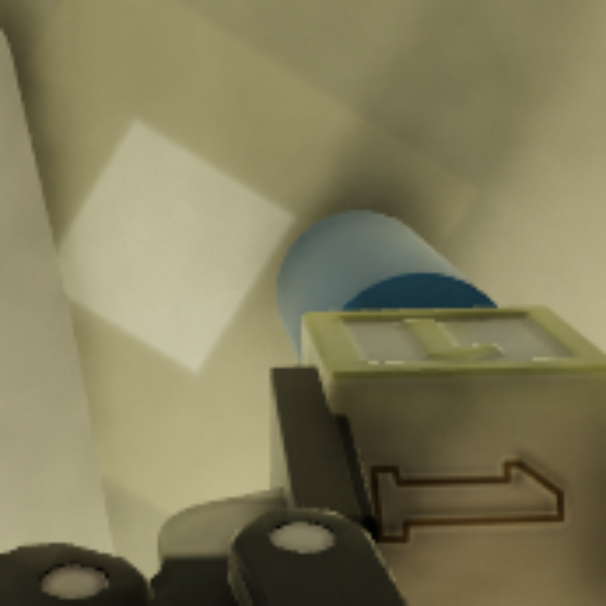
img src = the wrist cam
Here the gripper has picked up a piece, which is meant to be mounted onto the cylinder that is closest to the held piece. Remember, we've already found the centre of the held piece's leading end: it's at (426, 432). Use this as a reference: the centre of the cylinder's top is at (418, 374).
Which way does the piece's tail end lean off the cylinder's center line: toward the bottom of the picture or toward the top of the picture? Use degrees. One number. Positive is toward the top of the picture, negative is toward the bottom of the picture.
2
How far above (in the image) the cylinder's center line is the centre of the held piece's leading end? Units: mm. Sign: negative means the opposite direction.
1.6
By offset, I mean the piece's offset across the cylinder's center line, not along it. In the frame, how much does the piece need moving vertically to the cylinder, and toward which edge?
1.6 mm, toward the bottom edge
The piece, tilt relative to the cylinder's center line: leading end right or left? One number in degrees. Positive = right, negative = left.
1
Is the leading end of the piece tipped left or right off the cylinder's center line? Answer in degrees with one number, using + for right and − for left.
1
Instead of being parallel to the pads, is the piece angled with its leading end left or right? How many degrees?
0 deg
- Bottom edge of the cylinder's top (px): (414, 472)
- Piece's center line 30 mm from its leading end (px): (479, 510)
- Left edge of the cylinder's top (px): (315, 374)
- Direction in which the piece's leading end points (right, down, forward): [0.01, -0.21, 0.98]
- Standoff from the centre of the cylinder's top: 33.6 mm
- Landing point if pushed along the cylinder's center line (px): (380, 363)
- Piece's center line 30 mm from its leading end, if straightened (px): (484, 518)
